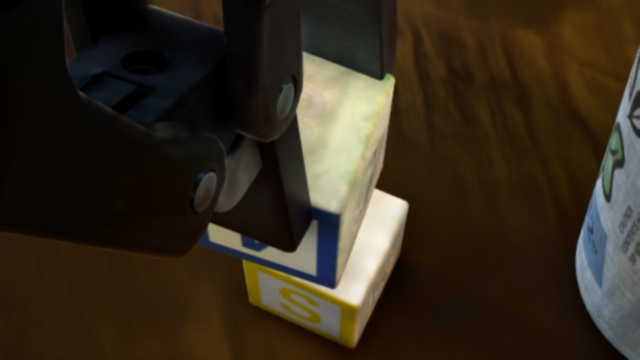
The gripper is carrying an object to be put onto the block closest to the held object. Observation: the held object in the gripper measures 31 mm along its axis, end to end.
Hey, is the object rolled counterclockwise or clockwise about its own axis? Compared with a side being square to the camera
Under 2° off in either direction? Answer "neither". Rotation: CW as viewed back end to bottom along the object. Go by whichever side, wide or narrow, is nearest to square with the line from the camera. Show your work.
Across its bottom, its midline runs from [220, 182] to [361, 225]
Square to the camera, that would run from [215, 206] to [365, 200]
So it's rolled about 22° clockwise
So: Clockwise

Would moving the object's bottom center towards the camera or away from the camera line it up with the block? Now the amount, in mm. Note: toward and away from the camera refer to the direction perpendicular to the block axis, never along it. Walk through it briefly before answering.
Bottom at [290, 203], block at [326, 227]
Gap along the axis ≈ 27.1 mm
Pushed straight on, it lands at [293, 261]
Its miss has a component of 33.1 px towards the camera
Scale that way ≈ 3.99 px/mm
Offset = 33.1 / 3.99 = 8.3 mm
So: Away, 8.3 mm

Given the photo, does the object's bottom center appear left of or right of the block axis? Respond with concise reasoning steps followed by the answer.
Bottom at [290, 203], block at [326, 227]
Gap along the axis ≈ 27.1 mm
Pushed straight on, it lands at [293, 261]
Its miss has a component of 33.9 px left
Scale that way ≈ 4.42 px/mm
Offset = 33.9 / 4.42 = 7.7 mm
So: Left

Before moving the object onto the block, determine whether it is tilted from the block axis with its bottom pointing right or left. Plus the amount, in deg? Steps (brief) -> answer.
Bottom at [290, 203]
10 mm back along its center line: [289, 178]
If it were straight, that would be at [289, 178]
The difference has a component of 0.2 px right
At about 5.29 px/mm, that's 0.2 / 5.29 = 0.0 mm
Its back end leans asin(0.0 / 10) = 0° that way
So: 0°

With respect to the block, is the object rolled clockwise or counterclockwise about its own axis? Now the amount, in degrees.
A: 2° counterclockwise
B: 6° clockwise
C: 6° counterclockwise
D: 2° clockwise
C

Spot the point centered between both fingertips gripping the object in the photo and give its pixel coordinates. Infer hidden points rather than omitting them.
[294, 140]

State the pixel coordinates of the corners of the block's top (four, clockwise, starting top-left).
[297, 153], [411, 200], [359, 308], [239, 255]

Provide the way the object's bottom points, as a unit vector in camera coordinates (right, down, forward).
[-0.01, 0.50, 0.86]

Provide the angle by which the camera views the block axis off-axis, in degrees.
27°

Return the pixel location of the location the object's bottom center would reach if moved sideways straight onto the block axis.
[328, 167]
